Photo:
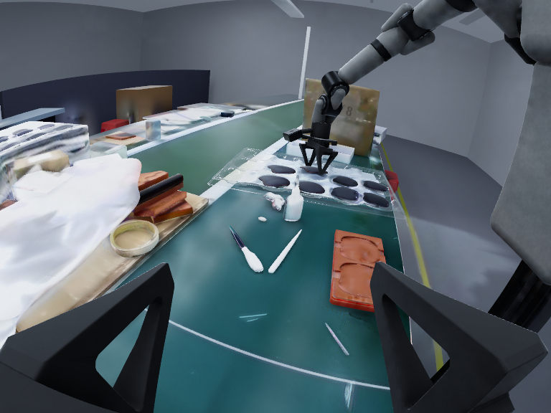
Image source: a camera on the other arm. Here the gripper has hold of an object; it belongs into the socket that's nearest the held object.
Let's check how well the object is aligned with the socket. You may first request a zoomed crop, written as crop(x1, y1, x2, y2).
crop(270, 150, 370, 250)
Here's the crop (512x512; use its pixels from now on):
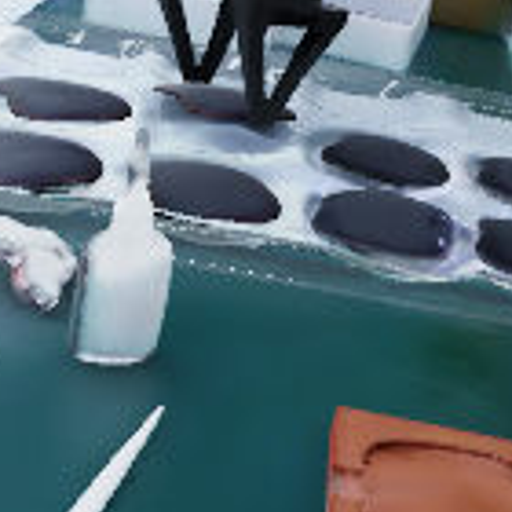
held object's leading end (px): [224, 105]
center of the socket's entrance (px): [220, 124]
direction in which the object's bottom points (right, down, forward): [-0.13, 0.93, 0.34]
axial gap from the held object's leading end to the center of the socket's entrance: 0.76 cm
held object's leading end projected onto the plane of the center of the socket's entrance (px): [222, 117]

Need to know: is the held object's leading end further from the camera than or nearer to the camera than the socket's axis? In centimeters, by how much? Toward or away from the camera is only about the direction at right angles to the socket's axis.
Unclear from this view: somewhere between 0.70 cm further and 3.40 cm further. I'd look again from closer, or from another side.

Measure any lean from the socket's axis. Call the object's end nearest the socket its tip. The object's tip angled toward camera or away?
toward

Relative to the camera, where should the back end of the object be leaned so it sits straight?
Toward the camera
